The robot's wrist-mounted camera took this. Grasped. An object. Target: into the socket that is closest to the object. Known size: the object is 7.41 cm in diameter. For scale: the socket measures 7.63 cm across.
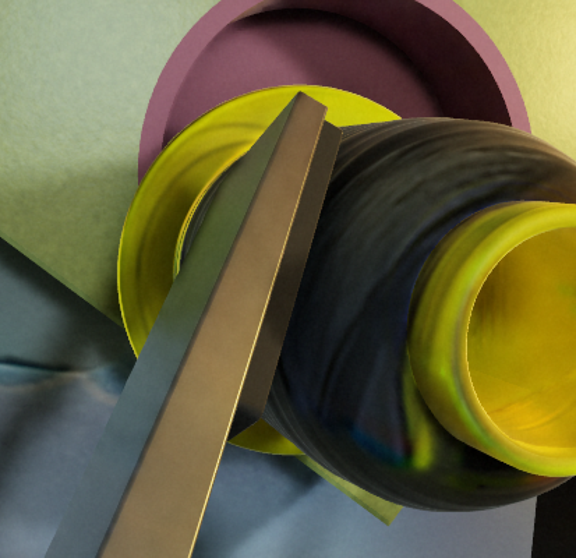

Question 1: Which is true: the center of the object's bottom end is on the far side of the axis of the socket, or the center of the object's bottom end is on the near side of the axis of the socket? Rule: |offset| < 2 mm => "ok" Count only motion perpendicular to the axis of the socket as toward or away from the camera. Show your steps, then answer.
Leading end at [305, 272], socket at [349, 176]
Gap along the axis ≈ 1.3 mm
Pushed straight in, it lands at [303, 271]
Its miss has a component of 27.8 px to the near side
Scale that way ≈ 4.7 px/mm
Offset = 27.8 / 4.7 = 5.9 mm
So: near side
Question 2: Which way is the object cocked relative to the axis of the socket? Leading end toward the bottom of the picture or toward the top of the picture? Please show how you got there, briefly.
Leading end at [305, 272]
50 mm back along its center line: [398, 296]
If it were straight, that would be at [396, 306]
The difference has a component of 9.5 px toward the top of the picture
At about 6.57 px/mm, that's 9.5 / 6.57 = 1.4 mm
Its tail end leans asin(1.4 / 50) = 2° that way, so its leading end points toward the bottom of the picture
So: down
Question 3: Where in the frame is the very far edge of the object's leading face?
[469, 299]
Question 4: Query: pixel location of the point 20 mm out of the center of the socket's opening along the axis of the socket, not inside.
[384, 177]
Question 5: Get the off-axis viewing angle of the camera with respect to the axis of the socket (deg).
19°
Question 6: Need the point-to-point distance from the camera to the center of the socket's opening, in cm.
19.7 cm
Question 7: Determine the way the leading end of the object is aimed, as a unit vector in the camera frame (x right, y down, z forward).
[-0.32, -0.08, 0.95]
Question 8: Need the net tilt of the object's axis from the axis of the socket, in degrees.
2°
